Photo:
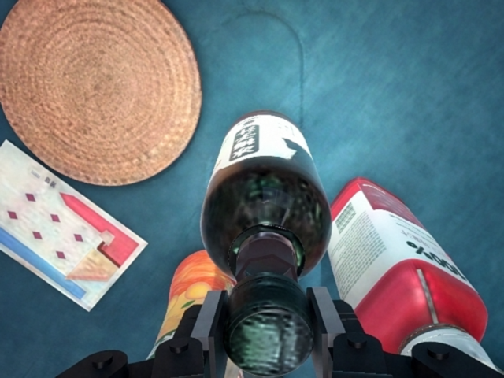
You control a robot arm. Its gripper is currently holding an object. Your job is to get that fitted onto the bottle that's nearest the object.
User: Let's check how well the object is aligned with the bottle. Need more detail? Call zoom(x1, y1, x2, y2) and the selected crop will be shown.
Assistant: zoom(200, 240, 330, 370)
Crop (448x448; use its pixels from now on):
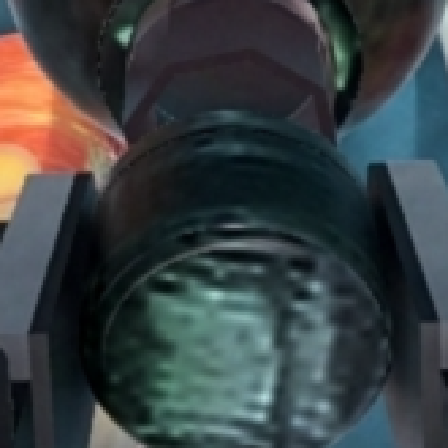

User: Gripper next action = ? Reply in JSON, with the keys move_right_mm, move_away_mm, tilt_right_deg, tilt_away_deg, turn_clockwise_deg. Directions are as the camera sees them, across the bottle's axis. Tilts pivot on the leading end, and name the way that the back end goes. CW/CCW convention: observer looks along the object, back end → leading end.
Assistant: {"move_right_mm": 0.1, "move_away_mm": -3.2, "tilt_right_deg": 0, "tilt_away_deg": 0, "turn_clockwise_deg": 0}
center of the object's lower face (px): (232, 231)
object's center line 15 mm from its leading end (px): (236, 331)
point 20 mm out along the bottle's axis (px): (234, 260)
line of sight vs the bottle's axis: 33°
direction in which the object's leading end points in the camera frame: [0.01, -0.35, 0.94]
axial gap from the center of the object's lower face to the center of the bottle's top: 11 mm
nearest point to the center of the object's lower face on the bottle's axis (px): (232, 204)
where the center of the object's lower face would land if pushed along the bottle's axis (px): (230, 170)
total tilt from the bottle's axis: 1°
